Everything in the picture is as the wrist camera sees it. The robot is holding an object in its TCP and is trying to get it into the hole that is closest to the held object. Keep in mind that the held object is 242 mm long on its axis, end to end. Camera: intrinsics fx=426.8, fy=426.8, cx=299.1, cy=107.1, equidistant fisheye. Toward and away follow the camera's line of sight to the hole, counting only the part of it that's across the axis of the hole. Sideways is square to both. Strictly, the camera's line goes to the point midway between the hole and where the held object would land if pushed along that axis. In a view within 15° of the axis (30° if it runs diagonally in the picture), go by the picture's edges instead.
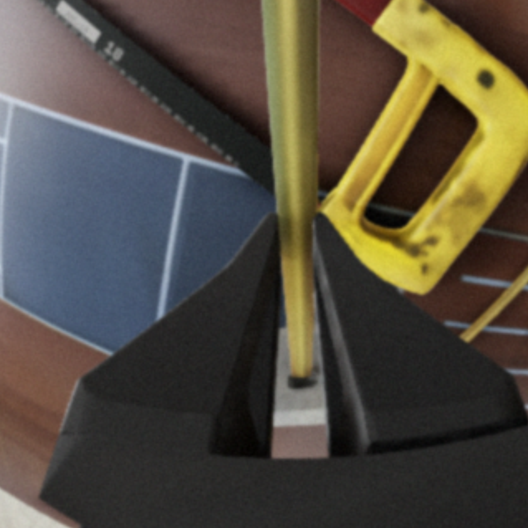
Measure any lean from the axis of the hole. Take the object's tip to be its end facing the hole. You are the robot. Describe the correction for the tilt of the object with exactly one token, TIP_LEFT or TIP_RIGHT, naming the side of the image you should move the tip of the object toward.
TIP_RIGHT

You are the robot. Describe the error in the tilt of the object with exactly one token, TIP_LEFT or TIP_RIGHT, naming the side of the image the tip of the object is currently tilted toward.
TIP_LEFT

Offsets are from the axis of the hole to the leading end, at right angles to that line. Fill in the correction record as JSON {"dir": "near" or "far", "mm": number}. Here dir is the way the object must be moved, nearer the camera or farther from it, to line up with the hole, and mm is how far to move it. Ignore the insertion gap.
{"dir": "near", "mm": 3.1}

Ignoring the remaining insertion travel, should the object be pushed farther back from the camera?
No.

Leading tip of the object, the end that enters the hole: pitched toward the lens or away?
Away

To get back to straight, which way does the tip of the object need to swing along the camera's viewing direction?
Toward the camera
